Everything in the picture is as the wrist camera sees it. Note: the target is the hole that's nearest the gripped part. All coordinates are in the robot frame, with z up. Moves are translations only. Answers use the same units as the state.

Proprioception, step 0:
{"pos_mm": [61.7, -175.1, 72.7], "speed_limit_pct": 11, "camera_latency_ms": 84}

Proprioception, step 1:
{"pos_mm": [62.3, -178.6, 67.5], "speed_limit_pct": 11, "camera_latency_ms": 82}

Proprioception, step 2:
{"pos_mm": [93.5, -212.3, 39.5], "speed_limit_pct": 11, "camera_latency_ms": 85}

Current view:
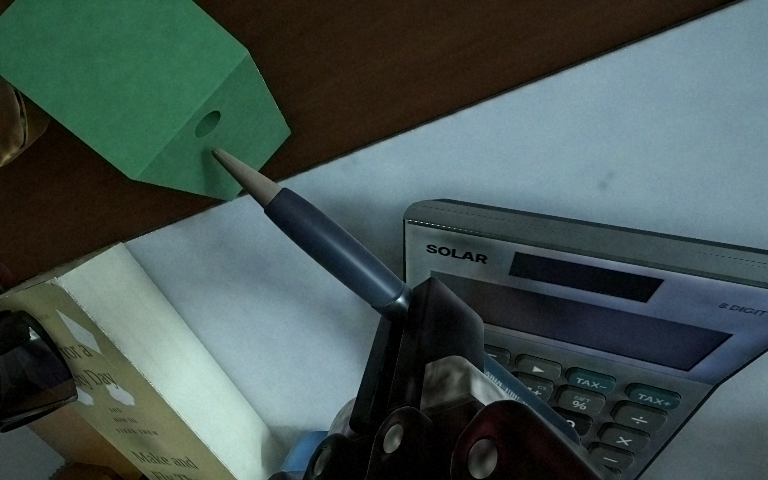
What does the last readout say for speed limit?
11%
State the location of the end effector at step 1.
[62.3, -178.6, 67.5]
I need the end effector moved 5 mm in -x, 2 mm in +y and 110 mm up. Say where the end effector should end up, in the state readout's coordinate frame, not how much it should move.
[88.5, -210.3, 149.5]
